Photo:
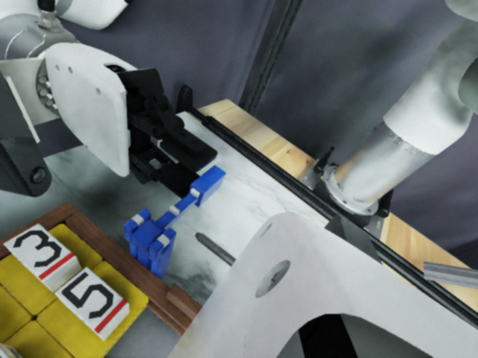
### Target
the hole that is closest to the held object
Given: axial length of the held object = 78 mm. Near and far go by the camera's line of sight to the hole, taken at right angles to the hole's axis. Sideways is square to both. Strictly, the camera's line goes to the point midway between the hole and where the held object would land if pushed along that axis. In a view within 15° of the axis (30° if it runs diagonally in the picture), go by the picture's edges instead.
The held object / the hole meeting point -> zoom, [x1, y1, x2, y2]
[140, 170, 240, 270]
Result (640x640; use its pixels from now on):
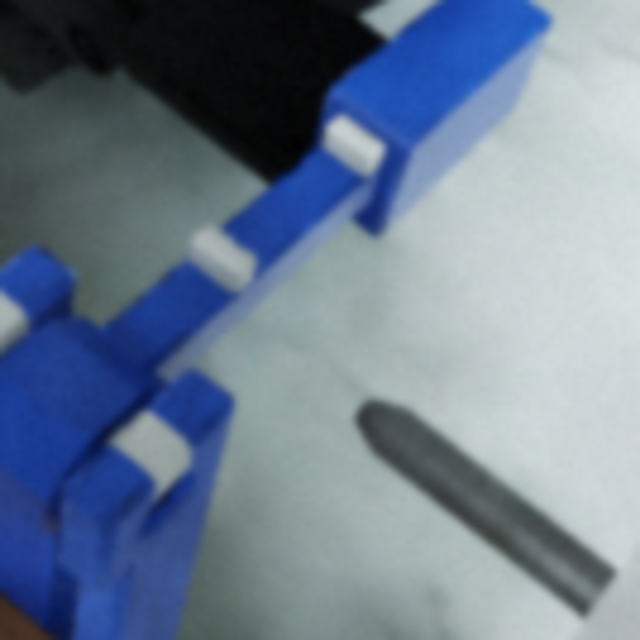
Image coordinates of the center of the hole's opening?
x=166, y=504
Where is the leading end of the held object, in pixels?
x=361, y=408
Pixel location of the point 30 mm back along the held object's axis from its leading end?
x=580, y=578
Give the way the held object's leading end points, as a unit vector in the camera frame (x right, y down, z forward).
[-0.81, -0.57, 0.16]
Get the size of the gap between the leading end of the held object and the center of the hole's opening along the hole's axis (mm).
10.6 mm
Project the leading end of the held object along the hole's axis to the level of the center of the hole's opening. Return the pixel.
x=287, y=350
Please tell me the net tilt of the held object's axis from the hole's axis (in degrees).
0°
